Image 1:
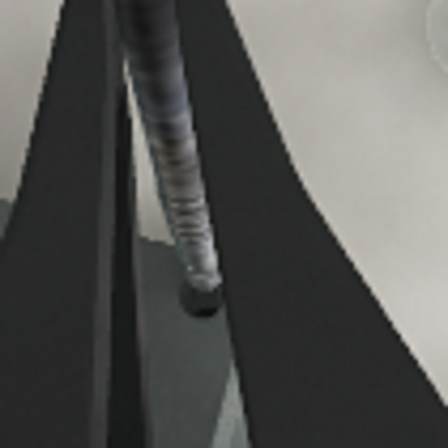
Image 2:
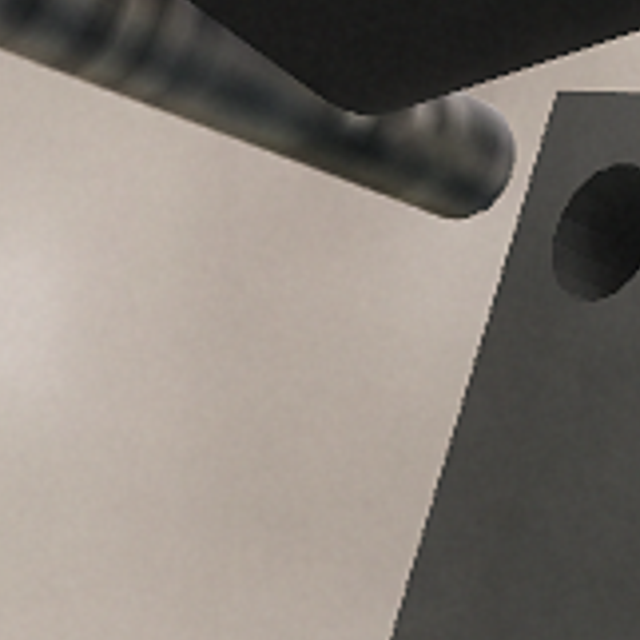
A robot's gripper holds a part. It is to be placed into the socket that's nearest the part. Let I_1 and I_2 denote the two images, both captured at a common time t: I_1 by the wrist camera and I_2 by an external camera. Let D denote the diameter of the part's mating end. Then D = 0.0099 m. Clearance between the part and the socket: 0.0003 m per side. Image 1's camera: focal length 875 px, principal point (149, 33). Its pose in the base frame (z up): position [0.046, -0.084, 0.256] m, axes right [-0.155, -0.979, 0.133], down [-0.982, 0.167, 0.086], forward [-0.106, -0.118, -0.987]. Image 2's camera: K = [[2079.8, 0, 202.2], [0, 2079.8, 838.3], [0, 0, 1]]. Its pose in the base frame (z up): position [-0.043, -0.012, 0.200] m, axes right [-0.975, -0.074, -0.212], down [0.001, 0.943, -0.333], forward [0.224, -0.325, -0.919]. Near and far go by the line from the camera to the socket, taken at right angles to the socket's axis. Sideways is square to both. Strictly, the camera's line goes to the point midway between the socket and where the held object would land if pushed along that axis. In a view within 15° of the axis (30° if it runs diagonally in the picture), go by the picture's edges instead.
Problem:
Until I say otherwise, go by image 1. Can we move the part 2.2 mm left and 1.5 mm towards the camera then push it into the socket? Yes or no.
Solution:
No. Swing the part's tail end 2 degrees towards the camera, pivoting on its leading end. Then make that move, and slide it straight in.
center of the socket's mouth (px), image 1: (201, 295)
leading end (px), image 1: (204, 273)
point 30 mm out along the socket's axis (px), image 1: (189, 256)
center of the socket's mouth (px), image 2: (604, 233)
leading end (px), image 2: (483, 169)
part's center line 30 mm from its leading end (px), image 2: (151, 23)
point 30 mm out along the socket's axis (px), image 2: (311, 97)
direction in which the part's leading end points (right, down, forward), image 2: [0.80, 0.13, 0.58]
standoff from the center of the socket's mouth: 11.4 mm
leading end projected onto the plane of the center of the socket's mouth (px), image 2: (586, 217)
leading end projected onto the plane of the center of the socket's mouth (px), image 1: (208, 286)
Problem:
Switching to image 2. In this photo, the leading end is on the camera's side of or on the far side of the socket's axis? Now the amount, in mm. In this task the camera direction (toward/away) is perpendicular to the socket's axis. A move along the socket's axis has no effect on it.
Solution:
far side, 2.6 mm
